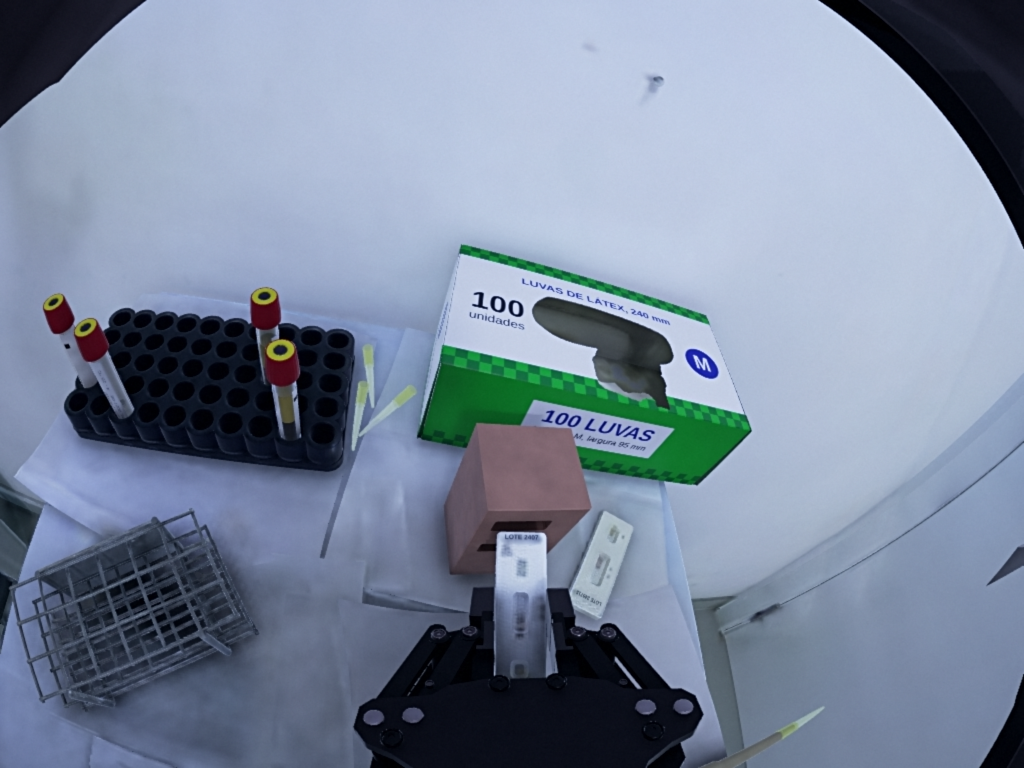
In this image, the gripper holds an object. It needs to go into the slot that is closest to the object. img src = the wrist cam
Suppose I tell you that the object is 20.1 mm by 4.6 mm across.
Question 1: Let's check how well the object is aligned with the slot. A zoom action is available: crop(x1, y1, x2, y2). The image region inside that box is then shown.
crop(370, 450, 630, 710)
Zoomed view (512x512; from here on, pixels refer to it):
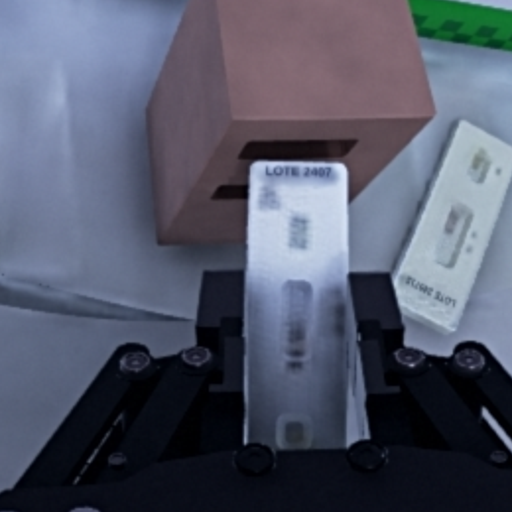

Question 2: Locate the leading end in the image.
(298, 164)

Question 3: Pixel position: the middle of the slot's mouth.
(298, 149)

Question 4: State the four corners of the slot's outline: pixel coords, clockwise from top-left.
(247, 140), (360, 138), (344, 157), (235, 159)

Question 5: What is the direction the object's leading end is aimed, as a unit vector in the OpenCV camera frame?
[0.02, -0.77, 0.63]

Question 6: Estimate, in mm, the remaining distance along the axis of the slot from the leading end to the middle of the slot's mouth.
5.4 mm

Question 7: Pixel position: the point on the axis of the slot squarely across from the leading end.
(302, 172)

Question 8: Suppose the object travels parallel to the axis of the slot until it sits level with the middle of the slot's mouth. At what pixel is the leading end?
(294, 141)

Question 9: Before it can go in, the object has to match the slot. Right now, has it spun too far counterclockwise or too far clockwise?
counterclockwise

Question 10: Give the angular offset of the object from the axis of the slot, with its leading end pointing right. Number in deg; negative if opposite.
10

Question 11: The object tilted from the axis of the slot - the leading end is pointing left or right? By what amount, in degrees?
10 deg right

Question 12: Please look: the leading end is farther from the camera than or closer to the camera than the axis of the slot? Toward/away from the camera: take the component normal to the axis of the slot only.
closer

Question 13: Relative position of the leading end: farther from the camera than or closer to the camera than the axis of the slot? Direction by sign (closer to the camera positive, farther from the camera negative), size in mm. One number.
4.8

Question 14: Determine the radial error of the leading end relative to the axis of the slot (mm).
4.8
